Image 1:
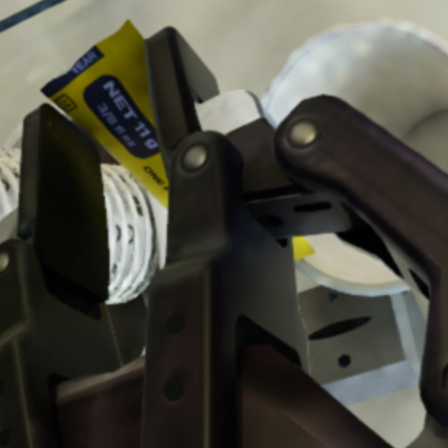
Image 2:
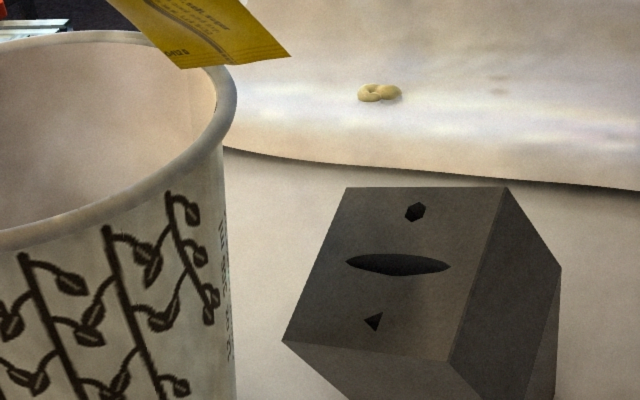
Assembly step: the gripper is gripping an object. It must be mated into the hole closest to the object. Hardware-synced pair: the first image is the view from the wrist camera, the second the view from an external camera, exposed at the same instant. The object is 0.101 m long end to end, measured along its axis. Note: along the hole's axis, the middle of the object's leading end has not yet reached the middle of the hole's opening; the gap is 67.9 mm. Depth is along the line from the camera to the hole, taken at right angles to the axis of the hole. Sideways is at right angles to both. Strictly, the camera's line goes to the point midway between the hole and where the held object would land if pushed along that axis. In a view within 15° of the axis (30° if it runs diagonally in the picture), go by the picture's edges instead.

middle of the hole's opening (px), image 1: x=338, y=328
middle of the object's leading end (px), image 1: x=275, y=267
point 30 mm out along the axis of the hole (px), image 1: x=313, y=301
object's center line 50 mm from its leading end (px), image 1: x=196, y=178
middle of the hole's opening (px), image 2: x=395, y=264
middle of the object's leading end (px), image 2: x=233, y=64
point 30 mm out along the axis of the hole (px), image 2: x=330, y=192
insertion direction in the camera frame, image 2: [0.52, 0.57, 0.64]
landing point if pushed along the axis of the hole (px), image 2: x=397, y=252
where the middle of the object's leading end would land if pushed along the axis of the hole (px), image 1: x=341, y=335
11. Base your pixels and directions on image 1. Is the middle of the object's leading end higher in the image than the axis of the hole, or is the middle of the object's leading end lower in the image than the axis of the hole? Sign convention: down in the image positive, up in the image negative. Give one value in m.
+0.0035
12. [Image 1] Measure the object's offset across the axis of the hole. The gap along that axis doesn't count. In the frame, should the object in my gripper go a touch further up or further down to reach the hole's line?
up
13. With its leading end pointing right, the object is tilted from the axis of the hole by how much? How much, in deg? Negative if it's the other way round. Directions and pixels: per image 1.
+1
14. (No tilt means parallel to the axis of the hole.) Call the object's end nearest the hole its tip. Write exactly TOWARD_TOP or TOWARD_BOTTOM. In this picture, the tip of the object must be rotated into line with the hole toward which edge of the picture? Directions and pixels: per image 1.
TOWARD_TOP
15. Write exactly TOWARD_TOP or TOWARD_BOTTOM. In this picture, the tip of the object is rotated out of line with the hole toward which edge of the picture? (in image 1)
TOWARD_BOTTOM
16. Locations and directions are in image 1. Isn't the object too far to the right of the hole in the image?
Yes
